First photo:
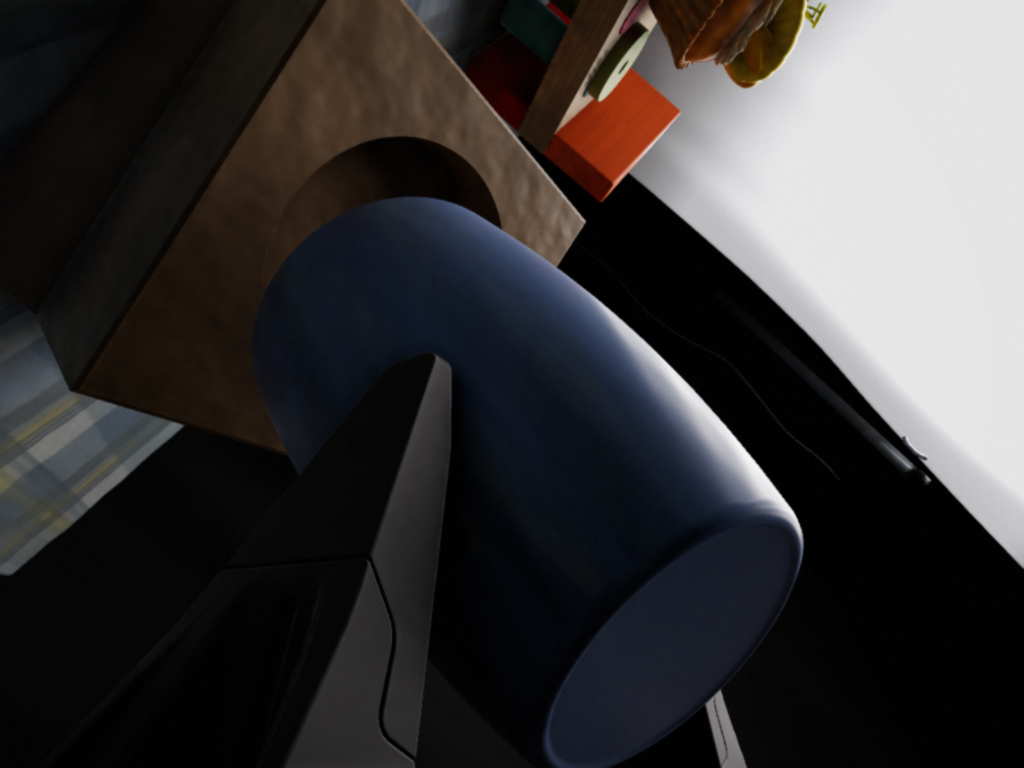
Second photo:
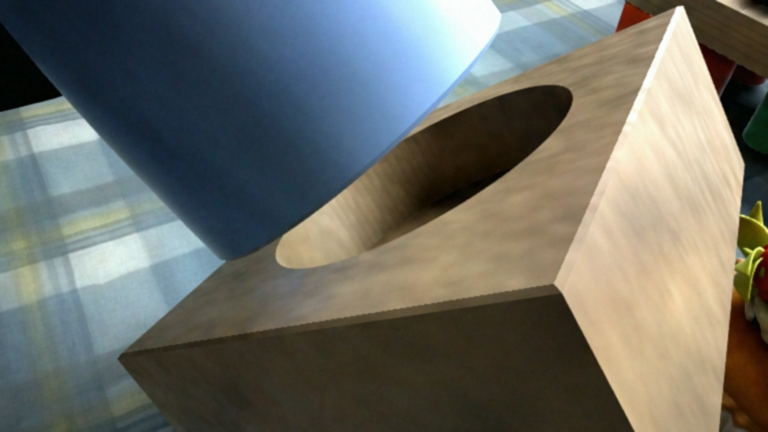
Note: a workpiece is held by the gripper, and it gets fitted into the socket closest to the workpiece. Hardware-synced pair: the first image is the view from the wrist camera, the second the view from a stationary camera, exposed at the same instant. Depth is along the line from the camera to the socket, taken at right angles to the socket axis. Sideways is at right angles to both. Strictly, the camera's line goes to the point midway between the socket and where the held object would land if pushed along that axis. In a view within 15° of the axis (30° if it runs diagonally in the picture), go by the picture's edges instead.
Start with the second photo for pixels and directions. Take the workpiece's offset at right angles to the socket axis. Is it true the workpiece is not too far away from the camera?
Yes

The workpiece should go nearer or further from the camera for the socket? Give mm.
Further, 9.9 mm.

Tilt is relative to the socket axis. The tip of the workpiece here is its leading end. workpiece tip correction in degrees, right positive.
-10

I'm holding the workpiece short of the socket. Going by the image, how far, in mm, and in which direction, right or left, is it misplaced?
7.9 mm, left
